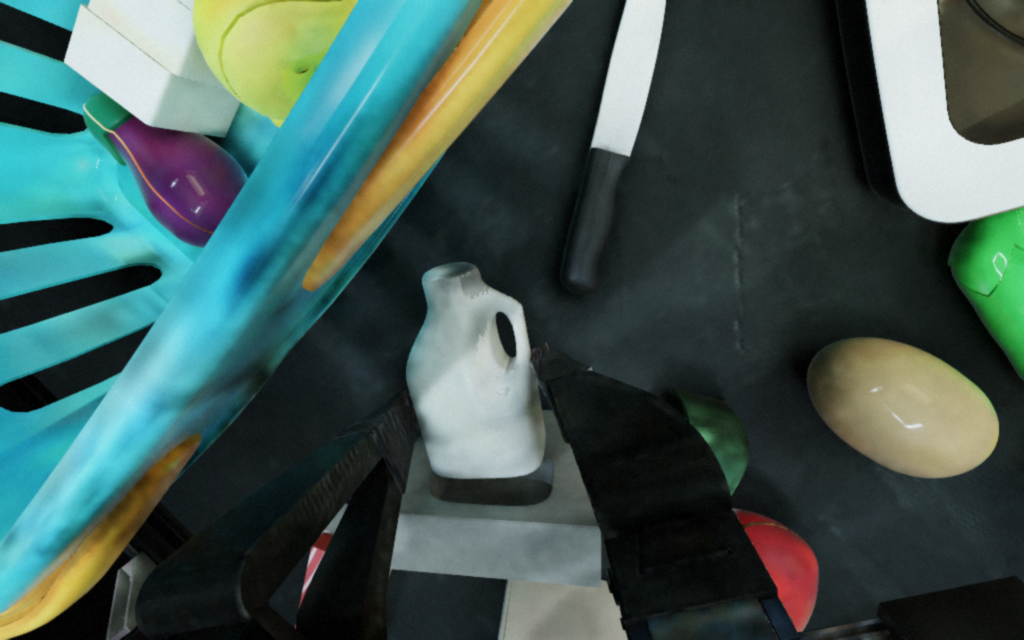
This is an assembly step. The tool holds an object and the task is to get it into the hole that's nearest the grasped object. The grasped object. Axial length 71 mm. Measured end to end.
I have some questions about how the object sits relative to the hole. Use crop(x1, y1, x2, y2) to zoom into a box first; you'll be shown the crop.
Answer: crop(280, 170, 730, 620)
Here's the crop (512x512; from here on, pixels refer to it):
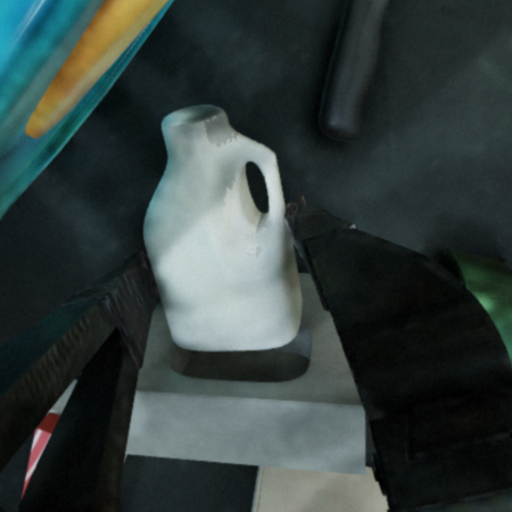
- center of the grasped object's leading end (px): (239, 321)
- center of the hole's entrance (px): (242, 347)
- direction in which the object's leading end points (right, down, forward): [0.16, 0.91, 0.38]
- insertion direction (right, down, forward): [0.06, 0.96, 0.26]
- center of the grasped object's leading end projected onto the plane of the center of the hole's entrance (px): (240, 338)
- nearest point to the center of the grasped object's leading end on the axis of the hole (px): (241, 330)
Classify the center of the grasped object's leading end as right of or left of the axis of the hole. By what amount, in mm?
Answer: 0 mm
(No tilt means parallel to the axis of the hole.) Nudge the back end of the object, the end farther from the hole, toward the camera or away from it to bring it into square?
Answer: Away from it
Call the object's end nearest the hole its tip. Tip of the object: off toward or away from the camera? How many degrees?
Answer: Away, 6.9°
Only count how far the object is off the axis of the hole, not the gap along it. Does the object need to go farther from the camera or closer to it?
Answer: Closer to the camera, by 5 mm.
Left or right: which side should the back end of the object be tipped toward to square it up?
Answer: Right
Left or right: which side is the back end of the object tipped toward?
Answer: Left
